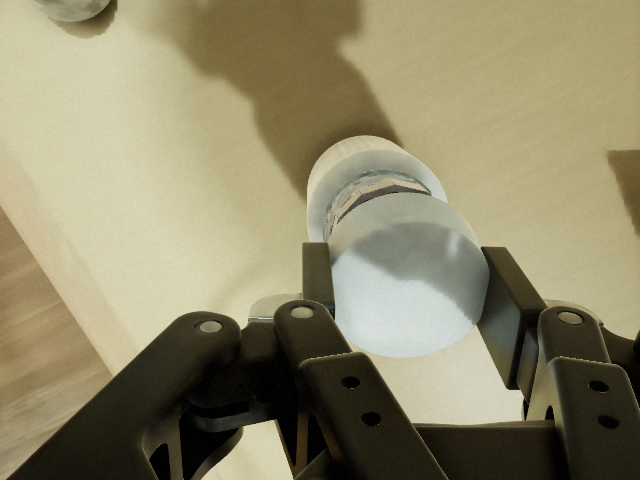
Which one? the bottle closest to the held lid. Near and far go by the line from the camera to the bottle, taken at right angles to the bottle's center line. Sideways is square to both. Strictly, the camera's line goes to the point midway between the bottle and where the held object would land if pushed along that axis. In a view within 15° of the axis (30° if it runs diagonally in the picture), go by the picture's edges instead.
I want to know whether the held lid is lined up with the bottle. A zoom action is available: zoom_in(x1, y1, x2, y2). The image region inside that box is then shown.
zoom_in(240, 140, 510, 410)
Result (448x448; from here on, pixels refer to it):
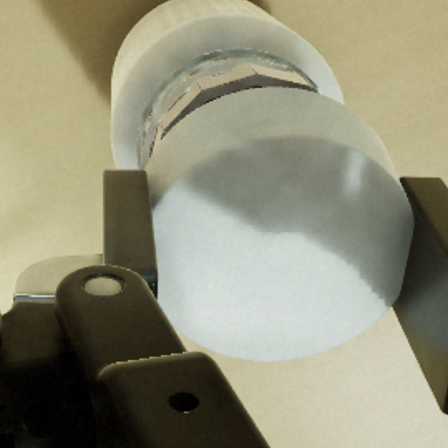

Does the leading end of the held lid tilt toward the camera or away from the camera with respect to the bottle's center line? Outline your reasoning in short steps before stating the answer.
If it were straight, the held lid would be seen about 19° from end-on
It's seen about 33° from end-on
Its tail end leans 33 - 19 = 14° away from the camera, so its leading end points toward the camera
=> toward

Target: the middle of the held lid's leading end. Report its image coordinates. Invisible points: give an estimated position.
(265, 201)

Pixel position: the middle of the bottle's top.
(257, 180)

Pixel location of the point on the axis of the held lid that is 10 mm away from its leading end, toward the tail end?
(273, 233)

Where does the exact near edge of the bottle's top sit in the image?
(208, 87)

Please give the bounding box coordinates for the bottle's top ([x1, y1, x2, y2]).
[150, 74, 363, 280]

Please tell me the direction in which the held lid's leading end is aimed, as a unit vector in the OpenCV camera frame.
[-0.01, -0.50, 0.86]

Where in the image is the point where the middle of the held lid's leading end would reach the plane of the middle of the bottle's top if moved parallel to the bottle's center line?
(260, 190)
